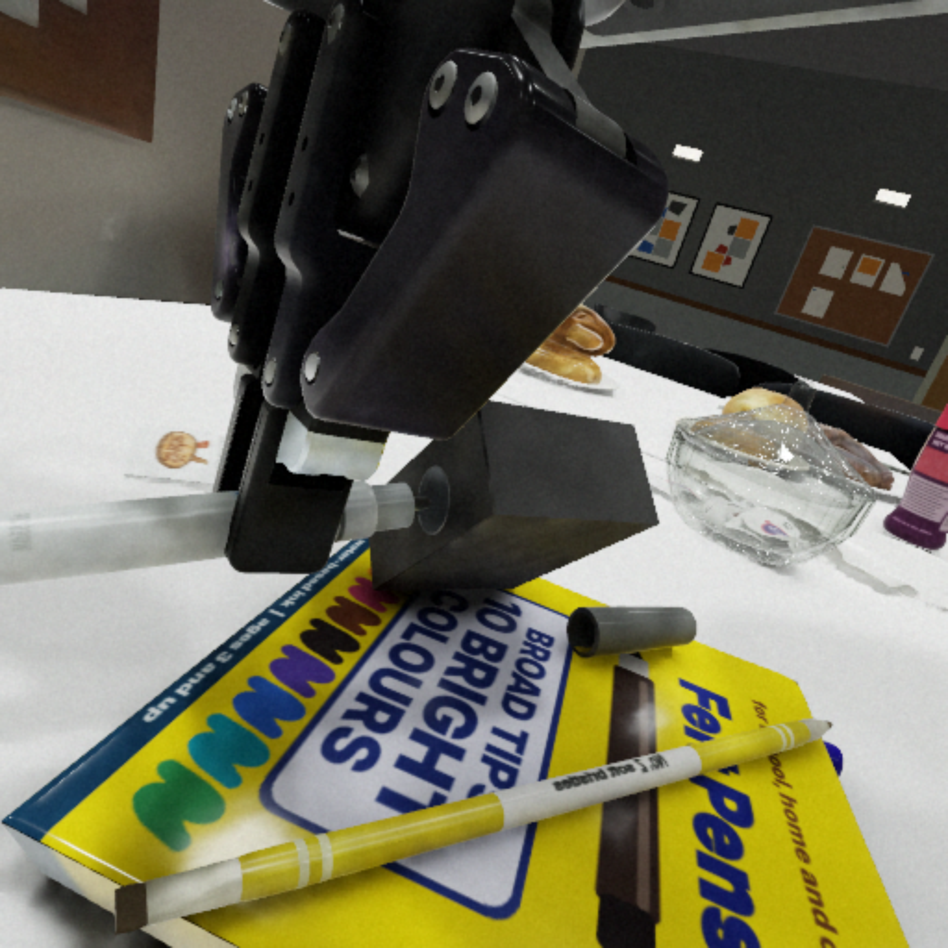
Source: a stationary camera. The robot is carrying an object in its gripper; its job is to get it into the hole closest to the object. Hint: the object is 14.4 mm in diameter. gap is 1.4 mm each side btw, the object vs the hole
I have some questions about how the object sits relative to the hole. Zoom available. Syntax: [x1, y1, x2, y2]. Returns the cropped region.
[300, 420, 490, 610]
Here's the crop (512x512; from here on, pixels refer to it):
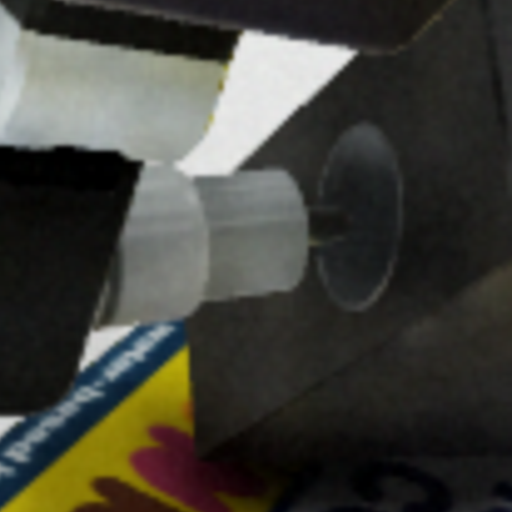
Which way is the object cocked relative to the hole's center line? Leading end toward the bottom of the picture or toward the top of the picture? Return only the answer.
Up
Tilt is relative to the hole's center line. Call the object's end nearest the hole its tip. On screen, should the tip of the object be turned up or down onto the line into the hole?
down
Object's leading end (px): (350, 221)
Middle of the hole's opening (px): (356, 217)
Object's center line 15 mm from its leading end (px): (212, 237)
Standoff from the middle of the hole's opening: 1 mm
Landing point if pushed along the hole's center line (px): (357, 222)
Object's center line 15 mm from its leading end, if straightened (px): (210, 212)
